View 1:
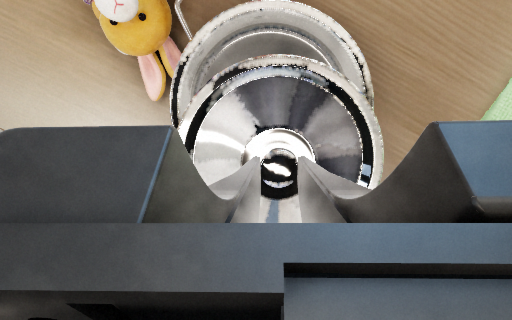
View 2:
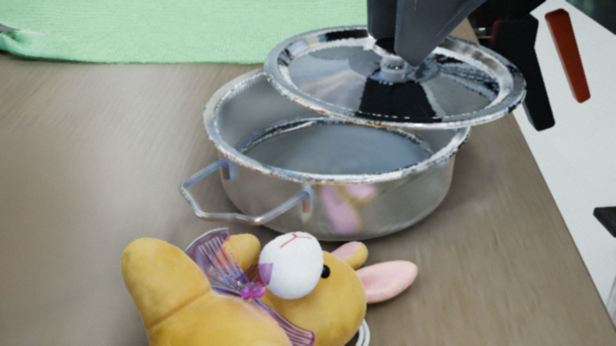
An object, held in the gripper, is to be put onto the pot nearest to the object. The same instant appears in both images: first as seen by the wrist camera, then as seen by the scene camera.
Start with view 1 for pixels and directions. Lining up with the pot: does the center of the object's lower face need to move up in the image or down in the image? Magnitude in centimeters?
Up, 2.53 cm
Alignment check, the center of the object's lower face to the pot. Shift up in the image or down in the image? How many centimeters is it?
Up, 2.53 cm
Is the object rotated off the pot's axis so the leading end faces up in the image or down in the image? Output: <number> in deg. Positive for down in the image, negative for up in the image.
-3
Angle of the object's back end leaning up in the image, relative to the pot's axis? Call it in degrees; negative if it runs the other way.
-3
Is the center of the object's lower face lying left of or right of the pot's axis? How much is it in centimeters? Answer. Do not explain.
Right, 0.29 cm
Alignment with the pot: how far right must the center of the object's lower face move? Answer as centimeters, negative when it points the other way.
-0.29
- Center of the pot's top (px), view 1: [271, 108]
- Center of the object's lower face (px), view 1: [277, 162]
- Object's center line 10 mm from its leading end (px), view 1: [278, 168]
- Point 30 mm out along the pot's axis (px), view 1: [274, 110]
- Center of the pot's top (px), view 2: [336, 108]
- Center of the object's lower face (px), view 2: [392, 75]
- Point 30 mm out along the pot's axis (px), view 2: [337, 30]
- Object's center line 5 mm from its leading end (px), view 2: [394, 62]
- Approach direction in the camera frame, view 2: [0.01, 0.84, 0.54]
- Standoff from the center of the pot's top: 0.72 cm
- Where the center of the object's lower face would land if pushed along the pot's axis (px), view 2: [391, 92]
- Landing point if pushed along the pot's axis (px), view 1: [276, 159]
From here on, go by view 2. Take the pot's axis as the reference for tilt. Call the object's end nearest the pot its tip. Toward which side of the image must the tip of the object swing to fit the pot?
Right
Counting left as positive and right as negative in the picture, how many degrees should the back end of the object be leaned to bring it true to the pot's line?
3°
